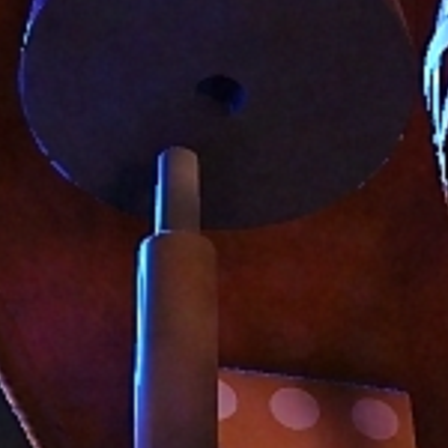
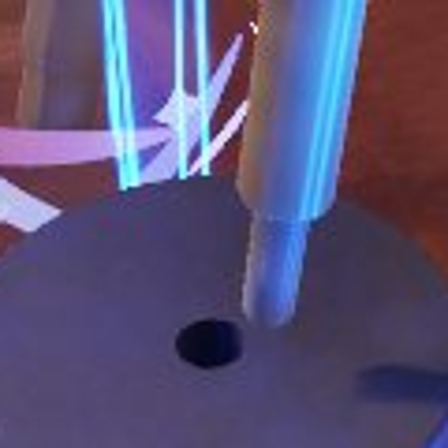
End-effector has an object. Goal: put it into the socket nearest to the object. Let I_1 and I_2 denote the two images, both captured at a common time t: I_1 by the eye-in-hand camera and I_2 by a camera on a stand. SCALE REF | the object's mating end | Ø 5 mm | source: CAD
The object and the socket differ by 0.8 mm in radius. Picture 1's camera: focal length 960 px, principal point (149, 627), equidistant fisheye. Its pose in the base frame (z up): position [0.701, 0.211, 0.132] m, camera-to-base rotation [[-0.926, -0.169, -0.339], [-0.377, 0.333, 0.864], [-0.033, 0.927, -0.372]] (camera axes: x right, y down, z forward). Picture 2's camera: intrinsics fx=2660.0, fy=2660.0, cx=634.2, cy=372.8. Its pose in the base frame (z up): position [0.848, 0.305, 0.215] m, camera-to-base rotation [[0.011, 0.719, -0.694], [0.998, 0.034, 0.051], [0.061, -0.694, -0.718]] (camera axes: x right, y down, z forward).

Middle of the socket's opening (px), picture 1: (218, 96)
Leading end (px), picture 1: (178, 157)
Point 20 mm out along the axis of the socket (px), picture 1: (221, 201)
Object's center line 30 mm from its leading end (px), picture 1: (177, 368)
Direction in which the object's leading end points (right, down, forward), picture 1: [0.02, -0.98, 0.22]
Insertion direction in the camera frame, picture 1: [0.03, -0.93, 0.37]
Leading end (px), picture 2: (267, 311)
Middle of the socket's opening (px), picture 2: (210, 343)
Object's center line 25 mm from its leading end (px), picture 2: (299, 97)
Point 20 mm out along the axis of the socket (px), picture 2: (198, 189)
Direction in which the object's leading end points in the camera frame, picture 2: [-0.20, 0.73, 0.65]
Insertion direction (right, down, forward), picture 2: [-0.06, 0.69, 0.72]
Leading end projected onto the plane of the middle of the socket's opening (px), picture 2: (270, 366)
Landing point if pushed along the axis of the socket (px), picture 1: (179, 122)
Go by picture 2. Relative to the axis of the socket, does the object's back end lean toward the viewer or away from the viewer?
Away
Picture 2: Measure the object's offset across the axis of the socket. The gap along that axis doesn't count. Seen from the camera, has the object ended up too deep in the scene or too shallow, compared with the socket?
Too shallow
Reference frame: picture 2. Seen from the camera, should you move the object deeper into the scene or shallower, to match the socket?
Deeper
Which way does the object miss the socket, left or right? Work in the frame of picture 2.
right
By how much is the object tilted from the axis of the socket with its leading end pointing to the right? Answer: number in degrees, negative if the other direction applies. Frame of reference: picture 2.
-9
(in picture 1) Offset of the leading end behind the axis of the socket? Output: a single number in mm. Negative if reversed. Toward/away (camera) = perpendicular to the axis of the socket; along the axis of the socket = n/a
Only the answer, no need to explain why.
4.3
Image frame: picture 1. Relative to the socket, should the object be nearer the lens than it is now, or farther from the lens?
Nearer
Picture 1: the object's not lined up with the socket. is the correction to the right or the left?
to the right
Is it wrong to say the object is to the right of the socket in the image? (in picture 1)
Yes
